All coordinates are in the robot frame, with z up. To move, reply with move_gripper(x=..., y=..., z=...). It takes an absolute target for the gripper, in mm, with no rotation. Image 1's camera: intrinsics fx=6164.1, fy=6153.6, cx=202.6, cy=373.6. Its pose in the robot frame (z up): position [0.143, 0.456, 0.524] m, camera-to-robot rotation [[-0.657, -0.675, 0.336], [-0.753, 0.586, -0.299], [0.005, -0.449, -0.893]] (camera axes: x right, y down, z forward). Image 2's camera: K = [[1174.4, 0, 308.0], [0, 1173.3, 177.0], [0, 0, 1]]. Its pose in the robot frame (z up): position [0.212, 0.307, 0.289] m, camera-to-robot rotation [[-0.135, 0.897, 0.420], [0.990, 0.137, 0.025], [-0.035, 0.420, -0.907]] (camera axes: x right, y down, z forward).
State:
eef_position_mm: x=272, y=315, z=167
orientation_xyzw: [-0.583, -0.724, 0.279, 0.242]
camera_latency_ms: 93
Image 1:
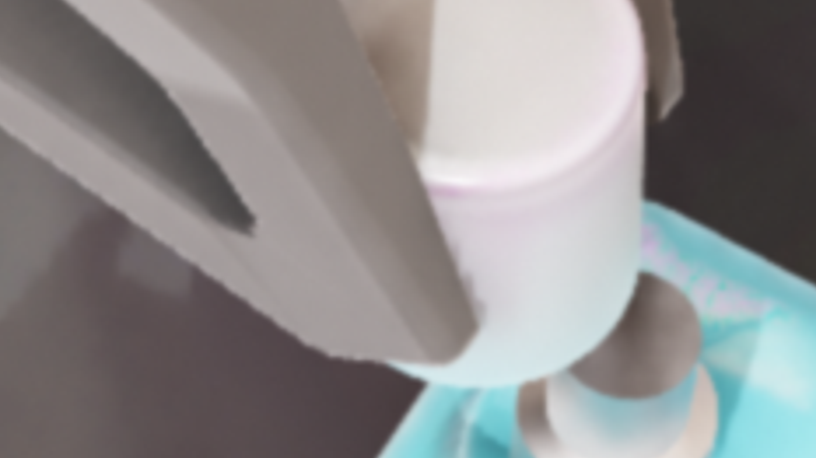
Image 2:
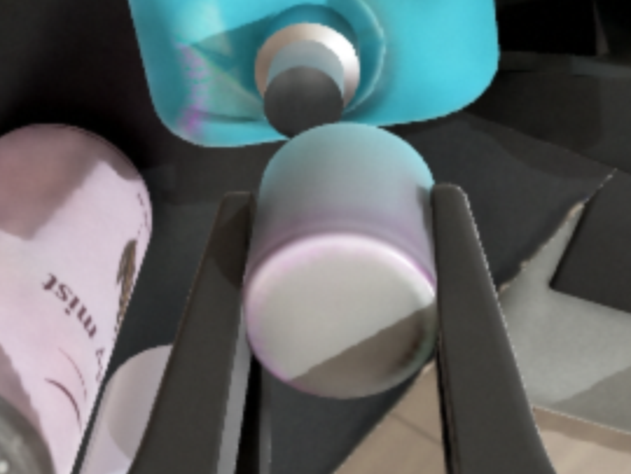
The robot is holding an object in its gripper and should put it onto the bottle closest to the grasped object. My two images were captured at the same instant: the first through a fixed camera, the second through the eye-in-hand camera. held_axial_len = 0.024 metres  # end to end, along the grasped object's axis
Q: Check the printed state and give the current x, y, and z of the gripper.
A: x=272, y=315, z=167
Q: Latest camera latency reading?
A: 93 ms
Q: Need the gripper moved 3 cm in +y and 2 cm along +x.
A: move_gripper(x=292, y=345, z=167)
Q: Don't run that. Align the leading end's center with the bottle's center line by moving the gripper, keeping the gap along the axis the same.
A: move_gripper(x=264, y=308, z=167)
